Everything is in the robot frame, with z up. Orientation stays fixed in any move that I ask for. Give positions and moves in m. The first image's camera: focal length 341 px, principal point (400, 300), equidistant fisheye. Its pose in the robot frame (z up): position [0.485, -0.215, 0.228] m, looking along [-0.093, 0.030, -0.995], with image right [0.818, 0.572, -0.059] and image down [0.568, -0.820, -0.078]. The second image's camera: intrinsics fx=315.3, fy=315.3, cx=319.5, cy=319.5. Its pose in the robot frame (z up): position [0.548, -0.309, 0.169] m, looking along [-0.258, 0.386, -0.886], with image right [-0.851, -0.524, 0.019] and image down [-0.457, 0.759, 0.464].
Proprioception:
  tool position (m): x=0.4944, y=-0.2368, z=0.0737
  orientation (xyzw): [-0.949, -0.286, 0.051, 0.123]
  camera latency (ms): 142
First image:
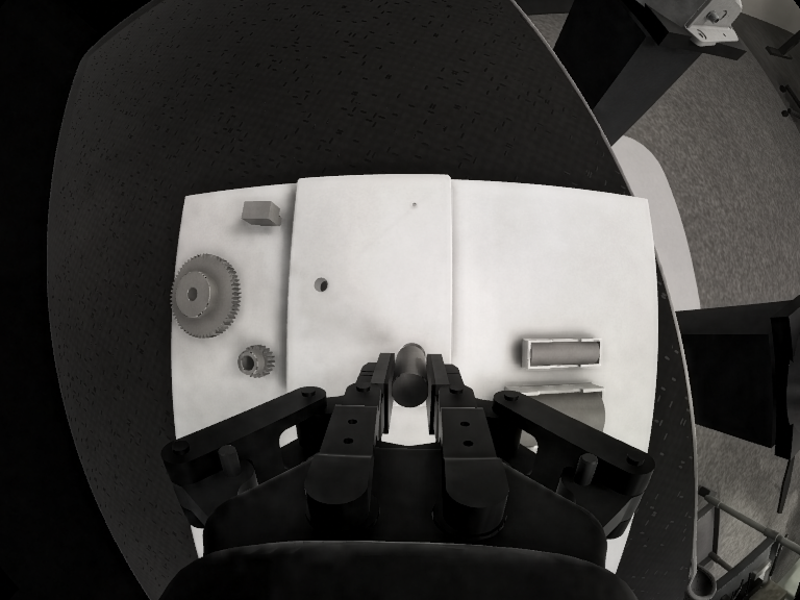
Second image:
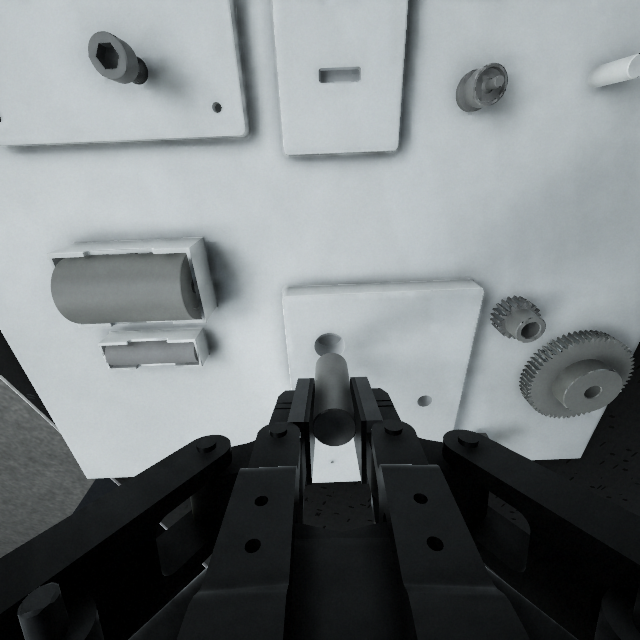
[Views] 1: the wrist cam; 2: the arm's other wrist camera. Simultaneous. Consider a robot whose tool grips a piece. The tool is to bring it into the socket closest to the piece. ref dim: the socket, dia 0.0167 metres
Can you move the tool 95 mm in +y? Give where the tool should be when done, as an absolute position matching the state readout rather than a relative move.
x=0.4944, y=-0.1418, z=0.0737
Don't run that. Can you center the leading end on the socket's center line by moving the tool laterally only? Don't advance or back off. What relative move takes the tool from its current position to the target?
x=0.0001, y=-0.0001, z=0.0000
